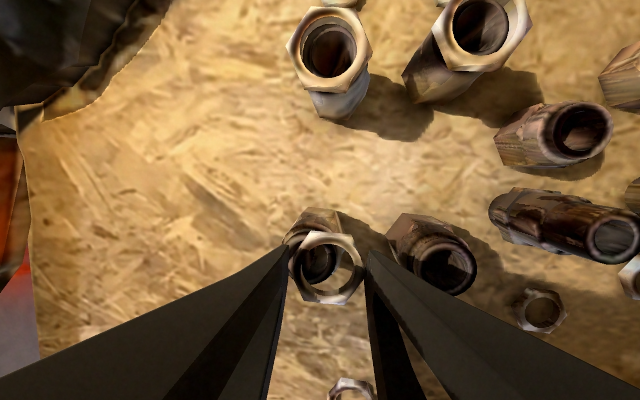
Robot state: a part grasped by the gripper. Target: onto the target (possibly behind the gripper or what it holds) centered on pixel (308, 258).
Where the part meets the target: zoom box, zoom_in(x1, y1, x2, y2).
zoom_in(250, 180, 420, 350)
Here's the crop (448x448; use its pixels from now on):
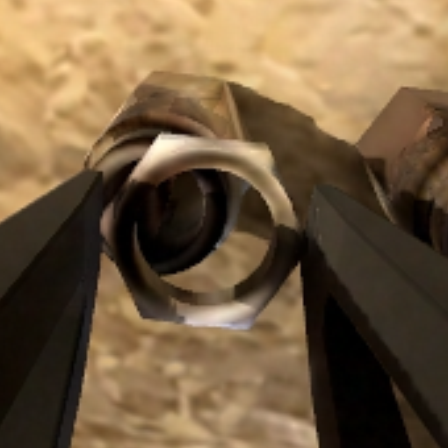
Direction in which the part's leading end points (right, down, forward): [0.00, -0.10, 0.99]
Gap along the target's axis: 2.8 mm
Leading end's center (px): (204, 226)
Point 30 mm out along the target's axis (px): (112, 313)
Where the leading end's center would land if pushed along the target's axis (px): (205, 219)
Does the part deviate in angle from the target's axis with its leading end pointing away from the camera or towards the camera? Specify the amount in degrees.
Away, 2.1 degrees
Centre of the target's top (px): (154, 206)
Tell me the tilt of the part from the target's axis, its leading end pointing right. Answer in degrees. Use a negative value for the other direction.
-4.7
